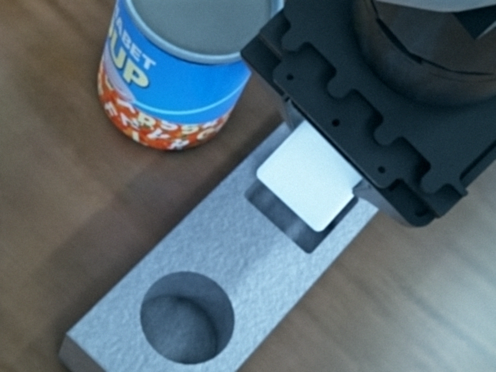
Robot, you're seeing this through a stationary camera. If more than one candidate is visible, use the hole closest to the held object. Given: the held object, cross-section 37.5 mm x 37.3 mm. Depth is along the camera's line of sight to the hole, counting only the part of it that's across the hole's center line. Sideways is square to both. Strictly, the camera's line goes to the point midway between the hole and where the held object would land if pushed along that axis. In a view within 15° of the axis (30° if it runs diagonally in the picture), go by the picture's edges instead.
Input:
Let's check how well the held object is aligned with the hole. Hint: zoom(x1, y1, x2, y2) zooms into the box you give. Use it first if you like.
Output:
zoom(160, 10, 450, 300)
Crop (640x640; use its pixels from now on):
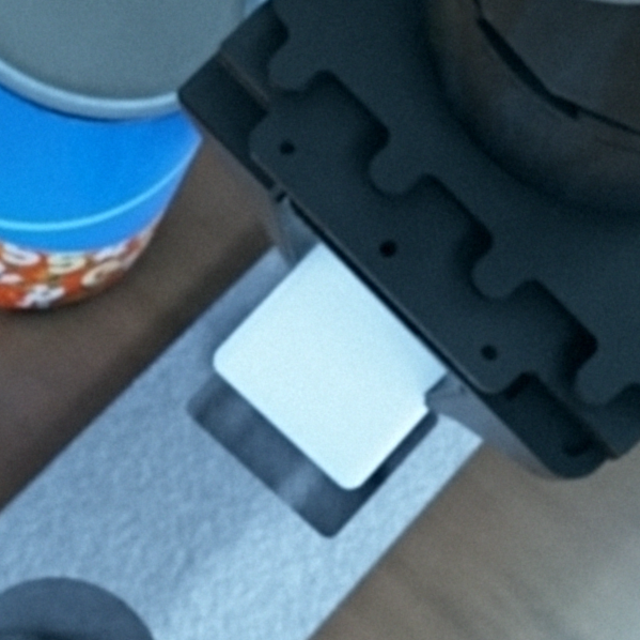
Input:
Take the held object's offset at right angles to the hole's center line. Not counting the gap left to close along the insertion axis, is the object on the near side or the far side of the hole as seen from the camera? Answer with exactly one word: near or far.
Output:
far
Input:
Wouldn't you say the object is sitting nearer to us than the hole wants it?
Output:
No
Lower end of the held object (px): (336, 367)
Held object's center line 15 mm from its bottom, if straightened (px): (361, 334)
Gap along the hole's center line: 3.2 mm
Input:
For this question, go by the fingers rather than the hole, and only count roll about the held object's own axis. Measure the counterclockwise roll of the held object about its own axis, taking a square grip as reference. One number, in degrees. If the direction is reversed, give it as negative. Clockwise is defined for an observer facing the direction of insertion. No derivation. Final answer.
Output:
+3
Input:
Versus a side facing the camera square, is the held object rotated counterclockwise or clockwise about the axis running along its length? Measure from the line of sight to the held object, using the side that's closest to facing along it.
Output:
Clockwise
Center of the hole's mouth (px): (314, 412)
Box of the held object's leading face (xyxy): [207, 244, 461, 495]
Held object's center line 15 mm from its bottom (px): (359, 340)
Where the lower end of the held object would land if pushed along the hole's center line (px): (331, 374)
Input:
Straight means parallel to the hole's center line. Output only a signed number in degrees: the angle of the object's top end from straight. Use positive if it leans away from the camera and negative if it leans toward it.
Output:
-5
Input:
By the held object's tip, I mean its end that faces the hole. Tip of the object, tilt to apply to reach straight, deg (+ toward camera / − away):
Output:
5°
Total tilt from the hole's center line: 5°
